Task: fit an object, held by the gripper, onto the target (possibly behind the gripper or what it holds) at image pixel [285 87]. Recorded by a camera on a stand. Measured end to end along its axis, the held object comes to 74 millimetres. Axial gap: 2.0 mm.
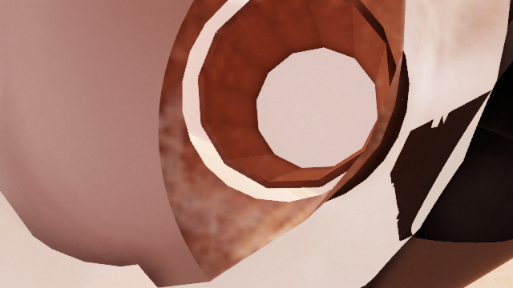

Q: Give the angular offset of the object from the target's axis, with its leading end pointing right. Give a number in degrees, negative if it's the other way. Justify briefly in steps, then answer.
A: Leading end at (273, 91)
20 mm back along its center line: (219, 68)
If it were straight, that would be at (224, 62)
The difference has a component of 4.5 px left
At about 7.5 px/mm, that's 4.5 / 7.5 = 0.6 mm
Its tail end leans asin(0.6 / 20) = 2° that way, so its leading end points right
=> 2
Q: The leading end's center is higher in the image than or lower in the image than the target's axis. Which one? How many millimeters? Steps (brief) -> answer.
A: Leading end at (273, 91), target at (285, 87)
Gap along the axis ≈ 2.0 mm
Pushed straight on, it lands at (276, 93)
Its miss has a component of 5.9 px down in the image
Scale that way ≈ 5.16 px/mm
Offset = 5.9 / 5.16 = 1.1 mm
=> 1.1 mm lower
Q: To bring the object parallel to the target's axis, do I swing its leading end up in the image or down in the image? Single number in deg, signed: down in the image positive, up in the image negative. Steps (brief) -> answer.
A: Leading end at (273, 91)
20 mm back along its center line: (219, 68)
If it were straight, that would be at (224, 62)
The difference has a component of 5.2 px down in the image
At about 8.36 px/mm, that's 5.2 / 8.36 = 0.6 mm
Its tail end leans asin(0.6 / 20) = 2° that way, so its leading end points up in the image
=> 2
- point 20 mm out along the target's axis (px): (244, 56)
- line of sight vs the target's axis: 19°
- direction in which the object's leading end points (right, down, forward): [0.38, -0.04, 0.92]
